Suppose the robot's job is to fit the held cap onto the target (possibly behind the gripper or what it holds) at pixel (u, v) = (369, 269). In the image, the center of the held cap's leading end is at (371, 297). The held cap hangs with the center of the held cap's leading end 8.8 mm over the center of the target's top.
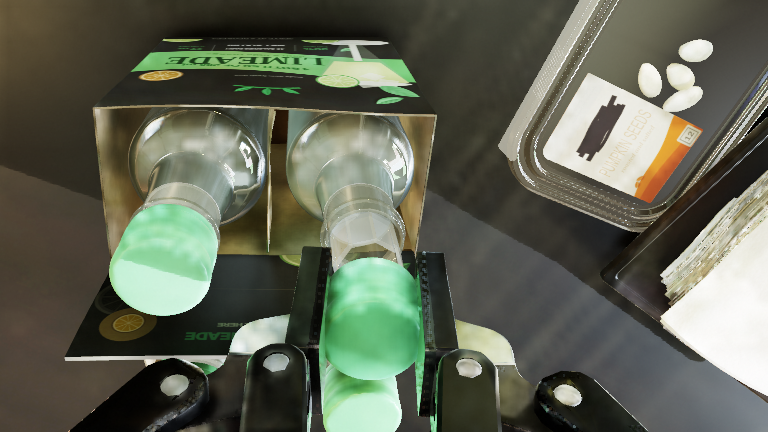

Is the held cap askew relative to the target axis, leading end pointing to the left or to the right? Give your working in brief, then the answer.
Leading end at (371, 297)
10 mm back along its center line: (371, 320)
If it were straight, that would be at (376, 320)
The difference has a component of 4.0 px to the left
At about 3.98 px/mm, that's 4.0 / 3.98 = 1.0 mm
Its back end leans asin(1.0 / 10) = 6° that way, so its leading end points to the right
Final answer: Right
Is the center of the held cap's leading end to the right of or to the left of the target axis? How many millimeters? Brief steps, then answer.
Leading end at (371, 297), target at (369, 269)
Gap along the axis ≈ 8.8 mm
Pushed straight on, it lands at (368, 277)
Its miss has a component of 2.1 px to the left
Scale that way ≈ 3.6 px/mm
Offset = 2.1 / 3.6 = 0.6 mm
Final answer: Left, 0.6 mm
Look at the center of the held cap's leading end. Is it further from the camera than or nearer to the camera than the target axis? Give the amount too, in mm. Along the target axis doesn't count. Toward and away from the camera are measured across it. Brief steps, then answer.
Leading end at (371, 297), target at (369, 269)
Gap along the axis ≈ 8.8 mm
Pushed straight on, it lands at (368, 277)
Its miss has a component of 8.0 px further from the camera
Scale that way ≈ 2.96 px/mm
Offset = 8.0 / 2.96 = 2.7 mm
Final answer: Further, 2.7 mm
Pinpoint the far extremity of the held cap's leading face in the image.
(378, 334)
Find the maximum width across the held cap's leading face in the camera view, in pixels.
95 px
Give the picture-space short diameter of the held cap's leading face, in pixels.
77 px
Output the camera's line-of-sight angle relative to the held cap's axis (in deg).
36°
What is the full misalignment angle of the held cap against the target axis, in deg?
6°
